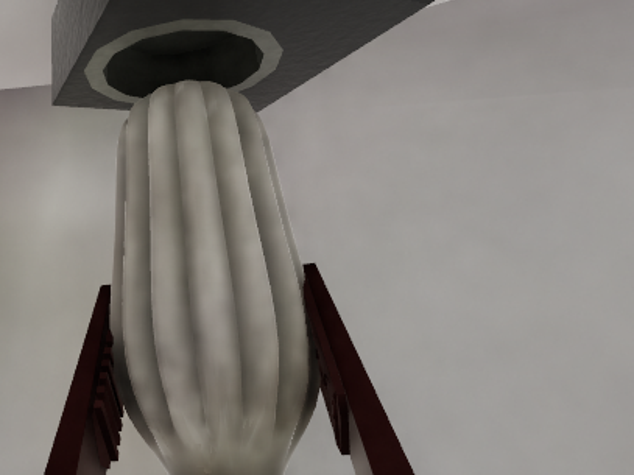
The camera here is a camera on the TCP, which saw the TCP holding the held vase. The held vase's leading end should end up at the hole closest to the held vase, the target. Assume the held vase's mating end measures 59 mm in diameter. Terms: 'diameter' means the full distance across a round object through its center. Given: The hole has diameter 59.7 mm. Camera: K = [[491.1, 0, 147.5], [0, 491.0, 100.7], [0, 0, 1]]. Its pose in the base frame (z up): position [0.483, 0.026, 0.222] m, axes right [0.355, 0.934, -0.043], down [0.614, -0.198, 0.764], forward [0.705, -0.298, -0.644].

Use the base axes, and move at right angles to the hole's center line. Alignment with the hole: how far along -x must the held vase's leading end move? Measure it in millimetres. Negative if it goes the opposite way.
22
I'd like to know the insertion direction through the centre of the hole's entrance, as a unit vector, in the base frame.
[-0.34, 0.00, -0.94]
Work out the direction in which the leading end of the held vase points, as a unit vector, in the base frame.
[-0.03, -0.07, -1.00]
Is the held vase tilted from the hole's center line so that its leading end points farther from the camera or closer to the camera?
farther
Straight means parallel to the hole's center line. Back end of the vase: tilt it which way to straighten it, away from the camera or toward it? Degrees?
Away from the camera, 19°
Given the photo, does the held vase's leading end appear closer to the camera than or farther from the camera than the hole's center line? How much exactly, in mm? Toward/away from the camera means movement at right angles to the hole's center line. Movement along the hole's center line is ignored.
24 mm farther
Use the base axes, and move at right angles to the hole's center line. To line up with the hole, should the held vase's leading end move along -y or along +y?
+y
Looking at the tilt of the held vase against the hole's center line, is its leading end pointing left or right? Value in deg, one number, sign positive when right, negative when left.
0
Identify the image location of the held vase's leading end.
(188, 115)
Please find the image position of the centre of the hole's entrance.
(182, 70)
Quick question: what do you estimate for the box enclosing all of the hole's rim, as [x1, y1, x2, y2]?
[102, 30, 262, 99]
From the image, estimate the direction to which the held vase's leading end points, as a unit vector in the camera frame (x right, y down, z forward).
[-0.03, -0.76, 0.64]
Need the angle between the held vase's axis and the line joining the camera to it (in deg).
52
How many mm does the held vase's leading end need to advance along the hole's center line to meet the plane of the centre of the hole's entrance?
10 mm
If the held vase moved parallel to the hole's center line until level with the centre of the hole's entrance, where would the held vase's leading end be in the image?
(185, 94)
